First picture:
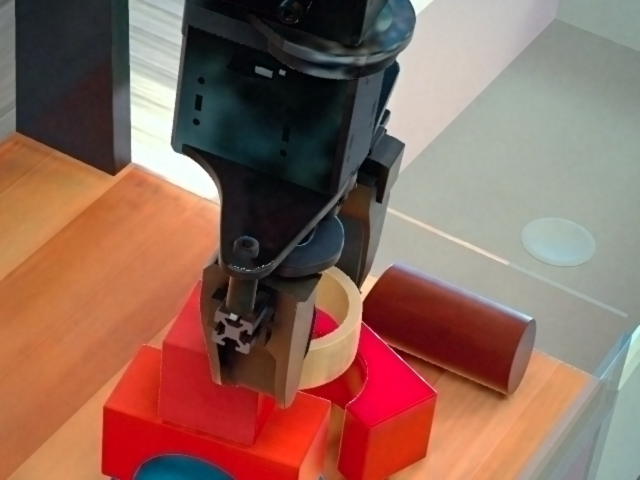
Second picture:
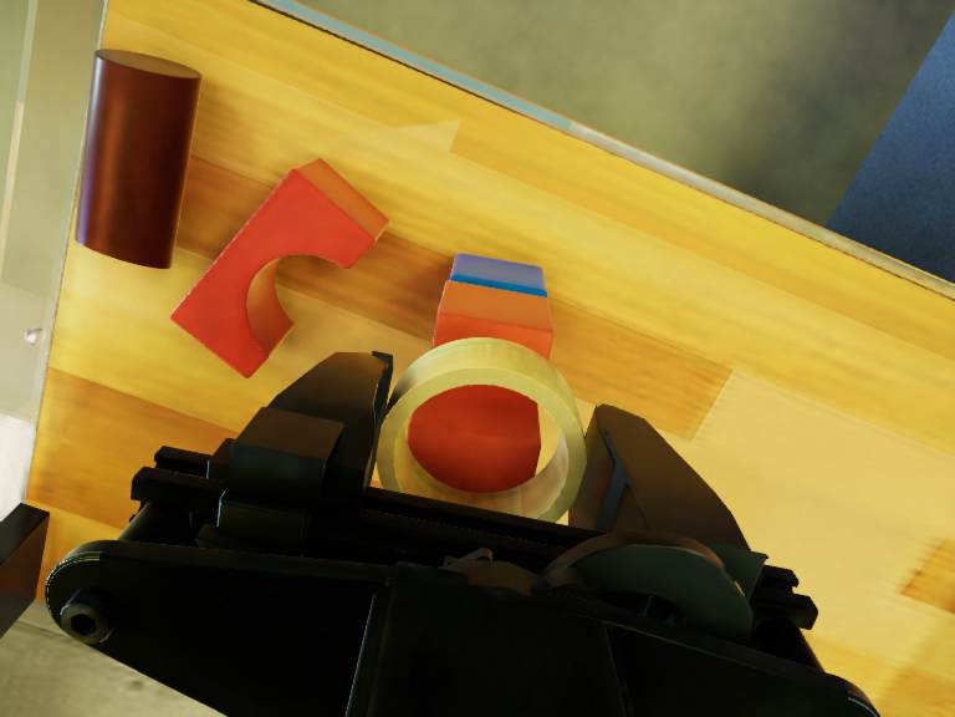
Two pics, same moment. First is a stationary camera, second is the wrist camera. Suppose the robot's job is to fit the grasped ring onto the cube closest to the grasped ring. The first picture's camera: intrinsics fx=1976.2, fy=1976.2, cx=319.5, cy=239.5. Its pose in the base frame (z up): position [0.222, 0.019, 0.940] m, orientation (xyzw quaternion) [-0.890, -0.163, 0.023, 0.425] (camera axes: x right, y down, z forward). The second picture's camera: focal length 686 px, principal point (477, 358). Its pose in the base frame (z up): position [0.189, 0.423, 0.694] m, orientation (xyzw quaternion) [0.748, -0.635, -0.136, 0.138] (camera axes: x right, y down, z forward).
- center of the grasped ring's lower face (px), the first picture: (284, 339)
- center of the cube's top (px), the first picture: (228, 322)
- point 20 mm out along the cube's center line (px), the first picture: (233, 268)
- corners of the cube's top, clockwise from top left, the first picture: (198, 276), (294, 304), (260, 370), (160, 340)
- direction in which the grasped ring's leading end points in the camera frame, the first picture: [-0.09, 0.77, 0.64]
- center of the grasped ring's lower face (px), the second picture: (482, 426)
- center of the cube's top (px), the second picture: (465, 491)
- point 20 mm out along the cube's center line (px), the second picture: (461, 548)
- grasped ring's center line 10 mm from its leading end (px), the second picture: (481, 450)
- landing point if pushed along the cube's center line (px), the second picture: (482, 424)
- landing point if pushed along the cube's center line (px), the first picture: (284, 341)

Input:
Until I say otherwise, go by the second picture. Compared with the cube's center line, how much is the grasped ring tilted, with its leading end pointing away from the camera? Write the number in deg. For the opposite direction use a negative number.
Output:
-1

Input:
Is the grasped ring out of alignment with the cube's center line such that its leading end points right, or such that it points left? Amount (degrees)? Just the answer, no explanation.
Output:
0°

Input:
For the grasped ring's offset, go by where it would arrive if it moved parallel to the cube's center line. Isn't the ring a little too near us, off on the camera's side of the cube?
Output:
Yes

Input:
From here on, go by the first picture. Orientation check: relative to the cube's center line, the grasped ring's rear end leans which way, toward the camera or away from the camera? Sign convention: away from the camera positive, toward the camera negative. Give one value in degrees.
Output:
0
